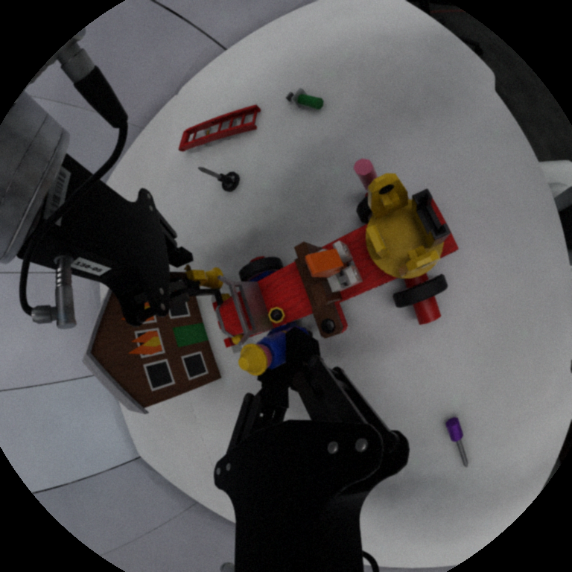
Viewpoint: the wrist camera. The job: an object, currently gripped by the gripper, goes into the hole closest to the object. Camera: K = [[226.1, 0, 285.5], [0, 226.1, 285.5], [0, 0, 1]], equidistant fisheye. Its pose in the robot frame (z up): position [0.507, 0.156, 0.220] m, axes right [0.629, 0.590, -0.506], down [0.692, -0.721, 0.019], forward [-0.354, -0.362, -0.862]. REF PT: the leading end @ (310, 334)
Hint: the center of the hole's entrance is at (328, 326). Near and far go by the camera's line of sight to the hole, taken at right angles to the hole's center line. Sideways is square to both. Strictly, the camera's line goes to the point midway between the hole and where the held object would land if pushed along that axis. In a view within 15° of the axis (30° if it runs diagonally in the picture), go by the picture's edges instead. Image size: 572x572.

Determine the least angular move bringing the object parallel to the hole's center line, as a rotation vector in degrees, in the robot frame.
[0, 1, 0]

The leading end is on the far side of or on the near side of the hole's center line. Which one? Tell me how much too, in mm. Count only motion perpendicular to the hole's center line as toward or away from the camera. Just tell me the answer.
2 mm to the far side

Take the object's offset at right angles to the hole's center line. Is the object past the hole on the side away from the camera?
Yes

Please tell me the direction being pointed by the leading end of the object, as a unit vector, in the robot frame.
[0.01, 0.00, -1.00]

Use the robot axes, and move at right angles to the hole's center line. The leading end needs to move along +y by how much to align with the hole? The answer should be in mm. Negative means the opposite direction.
2

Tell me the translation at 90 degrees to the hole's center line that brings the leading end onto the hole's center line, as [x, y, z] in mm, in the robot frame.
[1.3, 1.5, 0.0]

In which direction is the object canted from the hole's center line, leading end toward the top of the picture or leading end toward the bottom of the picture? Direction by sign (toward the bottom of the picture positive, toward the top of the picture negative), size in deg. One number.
1

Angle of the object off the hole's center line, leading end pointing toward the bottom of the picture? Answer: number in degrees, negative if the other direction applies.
1

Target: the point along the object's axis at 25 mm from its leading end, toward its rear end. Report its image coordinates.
(291, 342)

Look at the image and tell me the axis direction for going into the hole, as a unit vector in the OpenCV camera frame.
[0.51, -0.02, 0.86]

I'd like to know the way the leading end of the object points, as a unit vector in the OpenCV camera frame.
[0.52, -0.01, 0.86]

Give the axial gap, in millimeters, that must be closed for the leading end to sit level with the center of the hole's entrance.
31 mm

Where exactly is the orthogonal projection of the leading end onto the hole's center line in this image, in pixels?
(312, 334)

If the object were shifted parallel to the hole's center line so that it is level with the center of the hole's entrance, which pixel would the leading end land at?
(325, 326)

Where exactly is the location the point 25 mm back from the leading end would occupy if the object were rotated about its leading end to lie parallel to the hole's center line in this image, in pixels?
(292, 342)

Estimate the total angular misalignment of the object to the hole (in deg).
1
